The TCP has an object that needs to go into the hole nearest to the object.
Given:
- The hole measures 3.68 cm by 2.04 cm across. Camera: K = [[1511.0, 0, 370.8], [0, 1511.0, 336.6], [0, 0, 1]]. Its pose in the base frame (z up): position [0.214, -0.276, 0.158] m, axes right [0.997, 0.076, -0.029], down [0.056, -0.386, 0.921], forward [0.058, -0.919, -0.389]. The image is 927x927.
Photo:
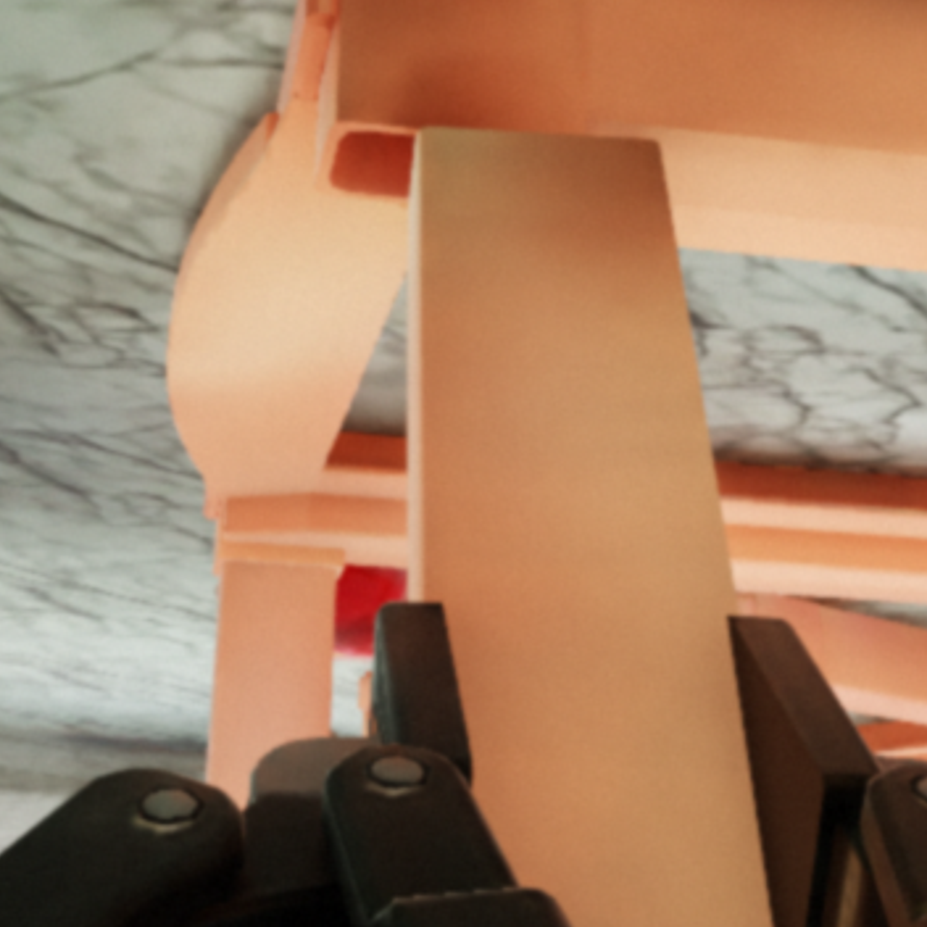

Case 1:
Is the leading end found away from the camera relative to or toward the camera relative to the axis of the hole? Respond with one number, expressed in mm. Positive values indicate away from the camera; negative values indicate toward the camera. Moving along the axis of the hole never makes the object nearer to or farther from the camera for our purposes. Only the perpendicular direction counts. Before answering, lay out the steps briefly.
Leading end at (531, 183), hole at (446, 171)
Gap along the axis ≈ 8.4 mm
Pushed straight in, it lands at (530, 134)
Its miss has a component of 36.2 px toward the camera
Scale that way ≈ 3.22 px/mm
Offset = 36.2 / 3.22 = 11.2 mm
Final answer: -11.2
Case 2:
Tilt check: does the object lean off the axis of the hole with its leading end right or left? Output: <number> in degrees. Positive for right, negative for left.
-2
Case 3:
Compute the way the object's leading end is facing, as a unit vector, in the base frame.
[0.01, -0.33, -0.95]
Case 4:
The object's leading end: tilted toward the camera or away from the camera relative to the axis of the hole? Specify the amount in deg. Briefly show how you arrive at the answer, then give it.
If it were straight, the object would be seen about 61° from end-on
It's seen about 42° from end-on
Its tail end leans 61 - 42 = 19° toward the camera, so its leading end points away from the camera
Final answer: 19° away
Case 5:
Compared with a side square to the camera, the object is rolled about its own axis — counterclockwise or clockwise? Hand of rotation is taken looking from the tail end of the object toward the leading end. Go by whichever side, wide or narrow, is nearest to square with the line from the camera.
clockwise
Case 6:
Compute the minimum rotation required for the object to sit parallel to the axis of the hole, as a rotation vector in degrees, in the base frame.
[19, 1, 0]
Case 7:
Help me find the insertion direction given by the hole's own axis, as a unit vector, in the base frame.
[0.00, 0.00, -1.00]
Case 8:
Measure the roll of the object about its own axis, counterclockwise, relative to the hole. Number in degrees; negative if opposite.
6
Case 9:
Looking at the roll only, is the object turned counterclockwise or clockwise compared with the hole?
counterclockwise
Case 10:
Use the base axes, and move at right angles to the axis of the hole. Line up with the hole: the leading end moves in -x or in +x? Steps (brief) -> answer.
Move right ≈ -13.0 mm, along [0.99, 0.15, 0.00]
Move away from the camera ≈ 11.2 mm, along [0.15, -0.99, 0.00]
x: -13.0 × 0.99 + 11.2 × 0.15 = -11.2 mm
Final answer: -x
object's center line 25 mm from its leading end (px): (540, 304)
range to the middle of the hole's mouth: 24.3 cm
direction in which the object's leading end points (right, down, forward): [0.02, -0.74, 0.67]
